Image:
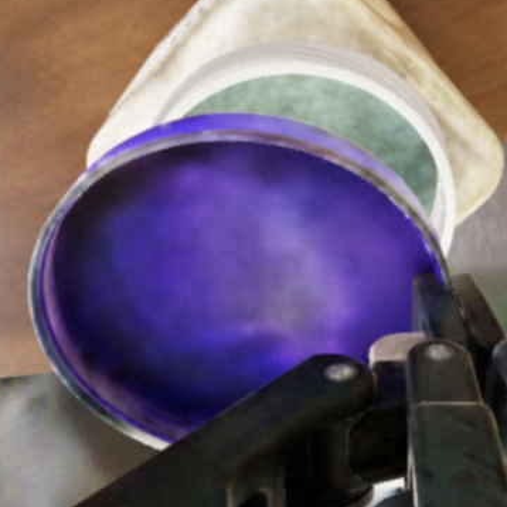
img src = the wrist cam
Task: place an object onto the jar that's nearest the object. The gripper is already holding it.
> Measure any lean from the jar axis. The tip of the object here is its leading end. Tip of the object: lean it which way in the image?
Left
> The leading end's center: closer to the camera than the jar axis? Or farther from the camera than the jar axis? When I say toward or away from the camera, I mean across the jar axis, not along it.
Farther
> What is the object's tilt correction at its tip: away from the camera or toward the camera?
The tip needs 5.0° away from the camera.
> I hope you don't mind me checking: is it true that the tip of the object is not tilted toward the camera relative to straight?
No
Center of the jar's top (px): (294, 227)
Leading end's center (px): (246, 296)
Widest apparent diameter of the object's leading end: 396 px
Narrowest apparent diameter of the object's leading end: 316 px
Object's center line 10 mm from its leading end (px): (241, 321)
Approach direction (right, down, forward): [-0.03, -0.51, 0.86]
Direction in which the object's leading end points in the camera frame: [0.05, -0.58, 0.82]
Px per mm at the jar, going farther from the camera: 3.4
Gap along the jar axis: 11.4 mm
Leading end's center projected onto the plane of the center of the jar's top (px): (248, 272)
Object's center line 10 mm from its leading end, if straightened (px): (244, 318)
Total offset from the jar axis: 18.3 mm
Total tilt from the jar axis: 6.5 degrees
